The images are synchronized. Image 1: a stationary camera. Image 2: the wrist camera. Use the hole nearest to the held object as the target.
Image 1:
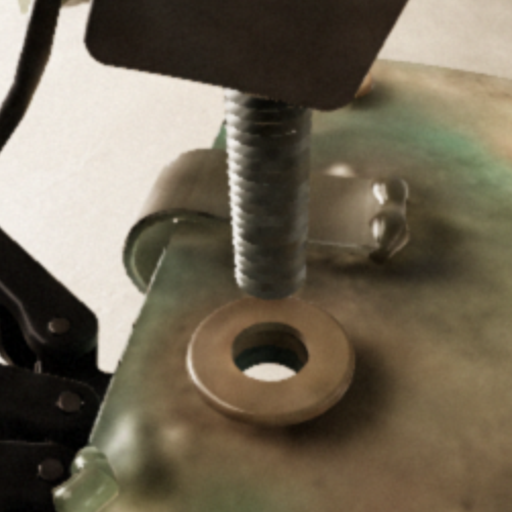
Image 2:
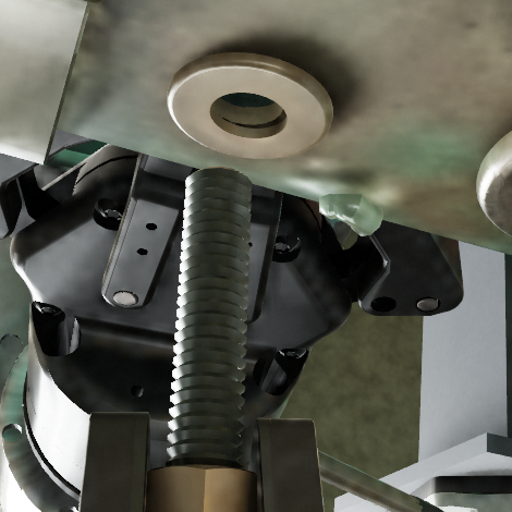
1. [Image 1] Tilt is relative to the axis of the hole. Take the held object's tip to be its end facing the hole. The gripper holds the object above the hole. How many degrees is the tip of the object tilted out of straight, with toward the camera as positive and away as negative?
-6°

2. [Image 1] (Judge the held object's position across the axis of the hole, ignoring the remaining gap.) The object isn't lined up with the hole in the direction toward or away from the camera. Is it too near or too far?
Too far
